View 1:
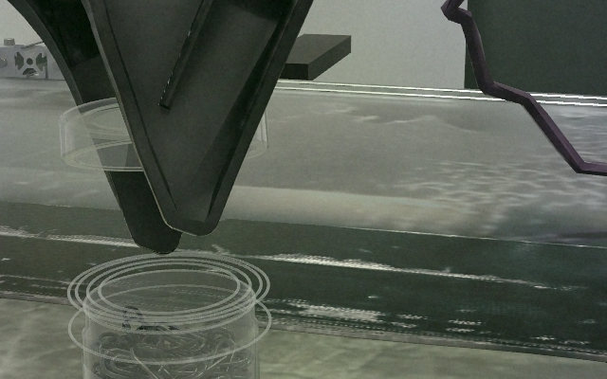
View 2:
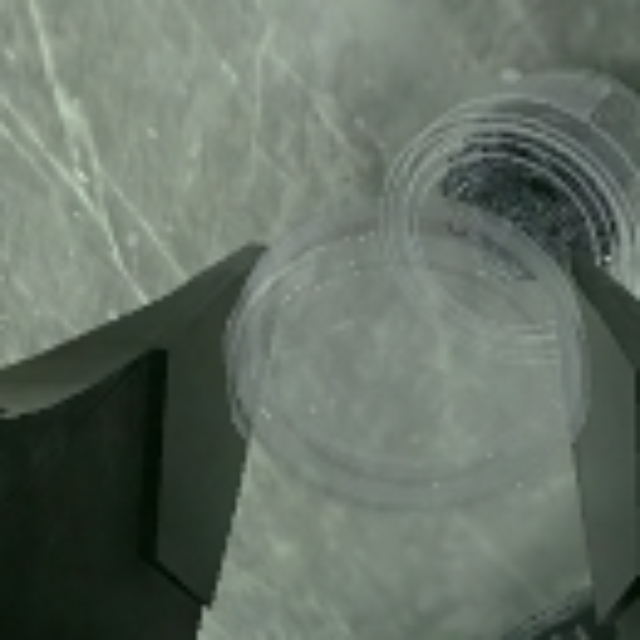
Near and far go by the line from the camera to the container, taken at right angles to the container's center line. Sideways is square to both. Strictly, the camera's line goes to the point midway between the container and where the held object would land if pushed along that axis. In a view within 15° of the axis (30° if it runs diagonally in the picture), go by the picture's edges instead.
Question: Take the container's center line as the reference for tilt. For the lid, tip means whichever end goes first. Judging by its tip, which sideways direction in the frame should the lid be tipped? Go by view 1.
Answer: Left

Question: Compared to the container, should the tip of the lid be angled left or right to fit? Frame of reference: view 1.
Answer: Left.

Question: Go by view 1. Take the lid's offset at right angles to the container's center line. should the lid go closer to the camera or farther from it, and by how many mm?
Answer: farther from the camera, 2 mm

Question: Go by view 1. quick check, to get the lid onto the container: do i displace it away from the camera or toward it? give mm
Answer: away from the camera, 2 mm

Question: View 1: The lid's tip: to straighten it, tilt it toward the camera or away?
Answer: Away, by 23°.

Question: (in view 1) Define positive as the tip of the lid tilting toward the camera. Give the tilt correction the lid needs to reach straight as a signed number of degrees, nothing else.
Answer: -23
